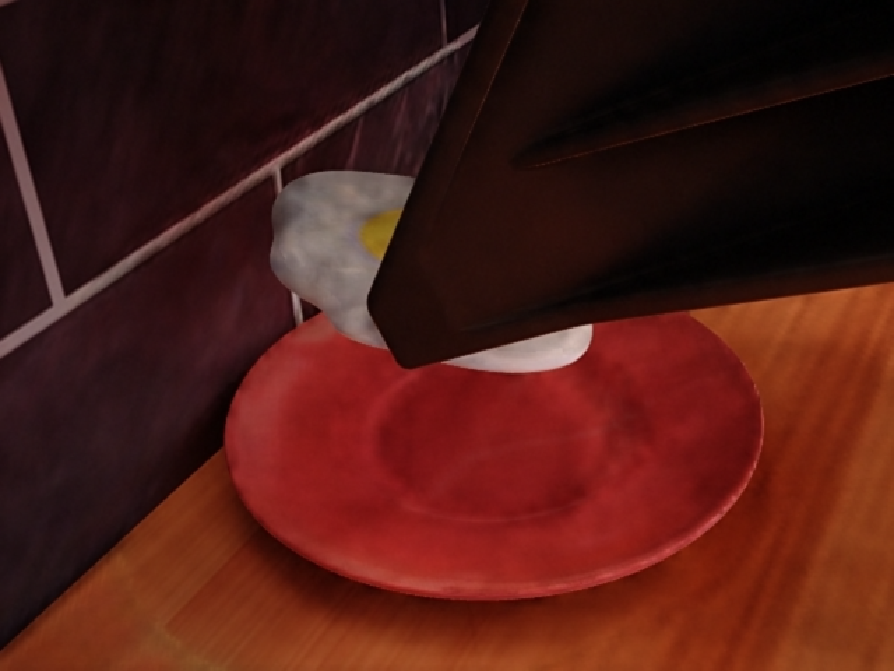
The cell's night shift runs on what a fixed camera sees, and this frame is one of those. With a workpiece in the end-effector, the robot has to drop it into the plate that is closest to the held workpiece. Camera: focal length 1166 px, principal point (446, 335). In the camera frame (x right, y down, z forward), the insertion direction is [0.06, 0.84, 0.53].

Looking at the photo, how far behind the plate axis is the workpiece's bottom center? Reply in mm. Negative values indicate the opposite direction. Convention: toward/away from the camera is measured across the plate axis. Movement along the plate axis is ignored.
-5
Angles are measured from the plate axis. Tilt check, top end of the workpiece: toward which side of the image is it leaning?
Right
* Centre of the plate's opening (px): (494, 397)
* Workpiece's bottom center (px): (425, 276)
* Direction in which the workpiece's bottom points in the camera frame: [-0.22, 0.83, 0.51]
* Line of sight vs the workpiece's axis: 62°
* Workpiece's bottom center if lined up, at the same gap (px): (486, 258)
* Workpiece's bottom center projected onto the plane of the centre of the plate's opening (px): (437, 416)
